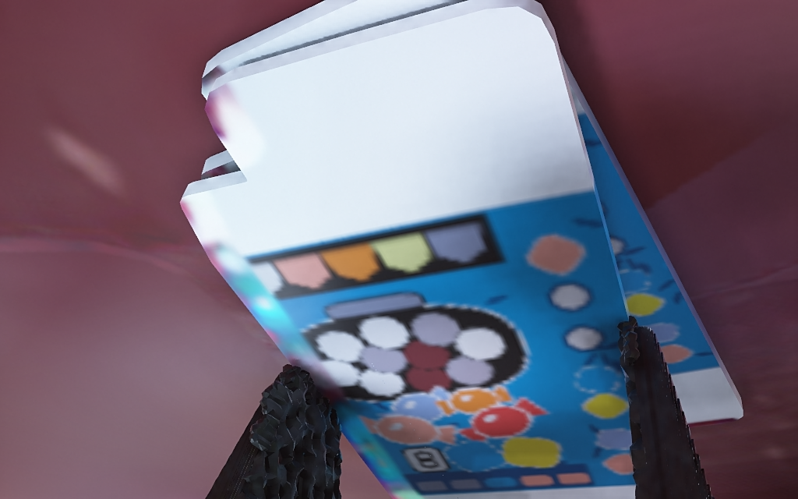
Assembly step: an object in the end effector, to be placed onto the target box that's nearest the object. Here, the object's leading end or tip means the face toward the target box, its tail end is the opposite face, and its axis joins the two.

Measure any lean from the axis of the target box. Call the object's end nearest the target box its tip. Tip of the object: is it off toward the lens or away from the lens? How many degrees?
Away from the lens, 8°

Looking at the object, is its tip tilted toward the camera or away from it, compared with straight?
away

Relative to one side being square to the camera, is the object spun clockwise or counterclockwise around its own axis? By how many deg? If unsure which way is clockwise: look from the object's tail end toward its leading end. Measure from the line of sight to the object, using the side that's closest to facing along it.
20 deg counterclockwise

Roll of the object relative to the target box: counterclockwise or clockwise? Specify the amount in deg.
9 deg clockwise

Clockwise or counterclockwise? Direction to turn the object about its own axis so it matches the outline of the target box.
counterclockwise

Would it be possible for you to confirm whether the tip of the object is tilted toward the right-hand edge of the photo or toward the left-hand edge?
It is tilted toward the right-hand edge.

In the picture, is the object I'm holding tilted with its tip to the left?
No

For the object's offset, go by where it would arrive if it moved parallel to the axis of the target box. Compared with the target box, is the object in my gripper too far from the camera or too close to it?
It's too far from the camera.

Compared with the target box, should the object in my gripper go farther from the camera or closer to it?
It should go closer to the camera.

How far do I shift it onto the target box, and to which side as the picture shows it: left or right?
6.1 mm to the right

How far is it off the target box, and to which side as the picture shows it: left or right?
6.1 mm to the left

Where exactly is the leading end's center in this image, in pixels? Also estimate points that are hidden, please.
(467, 368)

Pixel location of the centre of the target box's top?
(502, 301)

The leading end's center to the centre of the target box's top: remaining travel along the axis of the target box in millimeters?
12.7 mm

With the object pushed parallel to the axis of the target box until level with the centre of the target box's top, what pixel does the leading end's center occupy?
(469, 307)

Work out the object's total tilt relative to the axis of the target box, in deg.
9
